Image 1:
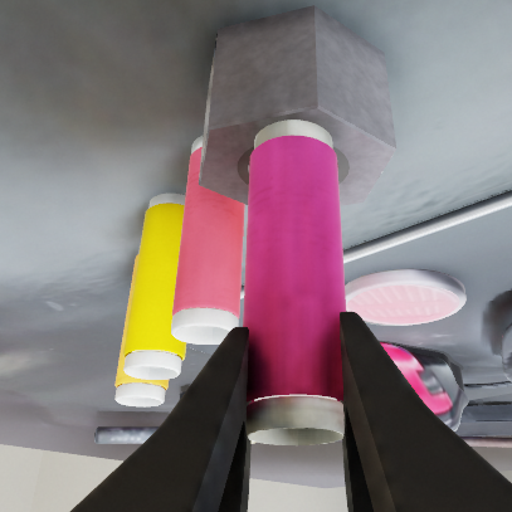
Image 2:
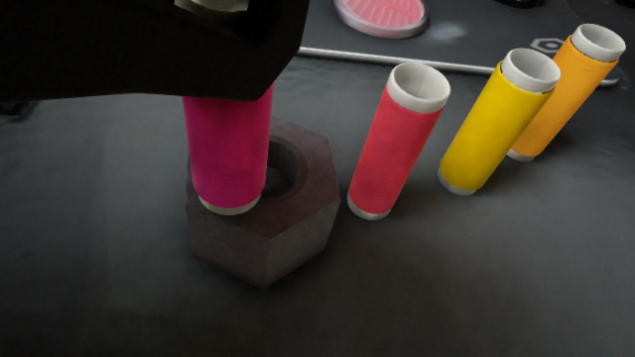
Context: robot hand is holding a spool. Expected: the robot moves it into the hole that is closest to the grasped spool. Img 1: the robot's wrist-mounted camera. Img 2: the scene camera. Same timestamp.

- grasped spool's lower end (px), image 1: (293, 141)
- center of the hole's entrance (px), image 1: (293, 169)
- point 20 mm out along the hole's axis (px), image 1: (293, 248)
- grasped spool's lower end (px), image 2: (230, 190)
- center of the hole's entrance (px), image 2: (263, 166)
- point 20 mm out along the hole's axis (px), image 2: (267, 116)
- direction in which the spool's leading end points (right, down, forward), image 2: [-0.15, 0.61, 0.77]
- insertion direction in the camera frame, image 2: [-0.15, 0.61, 0.77]
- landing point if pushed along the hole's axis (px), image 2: (230, 192)
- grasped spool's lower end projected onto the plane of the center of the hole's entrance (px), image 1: (293, 138)
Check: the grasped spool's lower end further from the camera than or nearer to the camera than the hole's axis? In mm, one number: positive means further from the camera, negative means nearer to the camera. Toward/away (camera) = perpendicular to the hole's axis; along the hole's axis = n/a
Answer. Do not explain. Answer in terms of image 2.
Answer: -9
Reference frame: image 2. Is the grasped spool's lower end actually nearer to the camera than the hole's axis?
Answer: yes
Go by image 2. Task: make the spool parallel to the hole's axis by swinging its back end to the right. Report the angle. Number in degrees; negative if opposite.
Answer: 0
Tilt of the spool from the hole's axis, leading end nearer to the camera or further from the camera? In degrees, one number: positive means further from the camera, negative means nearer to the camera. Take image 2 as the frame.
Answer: 0
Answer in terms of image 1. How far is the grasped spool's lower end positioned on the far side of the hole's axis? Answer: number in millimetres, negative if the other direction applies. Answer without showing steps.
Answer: -13
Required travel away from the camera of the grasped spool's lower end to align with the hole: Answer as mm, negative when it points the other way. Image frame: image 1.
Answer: 13
